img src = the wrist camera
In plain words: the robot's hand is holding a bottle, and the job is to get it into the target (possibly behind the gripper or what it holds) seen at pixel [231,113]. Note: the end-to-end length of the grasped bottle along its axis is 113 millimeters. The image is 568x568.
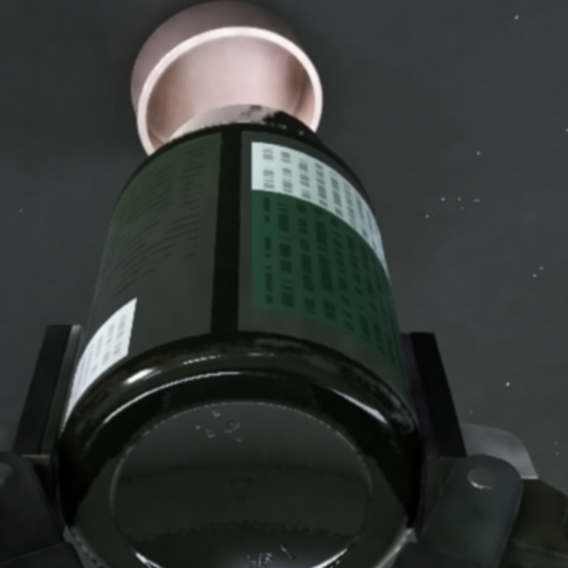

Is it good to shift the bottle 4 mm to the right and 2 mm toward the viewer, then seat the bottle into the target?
Not yet. Tilt the bottle's rear end 10° to the right and 10° away from the viewer, pivoting on its leading end. Then make that move, and slide it straight in.
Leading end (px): (245, 187)
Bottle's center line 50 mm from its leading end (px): (244, 295)
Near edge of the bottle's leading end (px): (217, 106)
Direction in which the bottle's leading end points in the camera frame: [-0.03, -0.52, 0.85]
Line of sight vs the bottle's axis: 28°
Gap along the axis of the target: 32 mm
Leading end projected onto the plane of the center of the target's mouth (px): (221, 123)
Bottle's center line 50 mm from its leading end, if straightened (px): (291, 313)
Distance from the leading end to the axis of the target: 4 mm
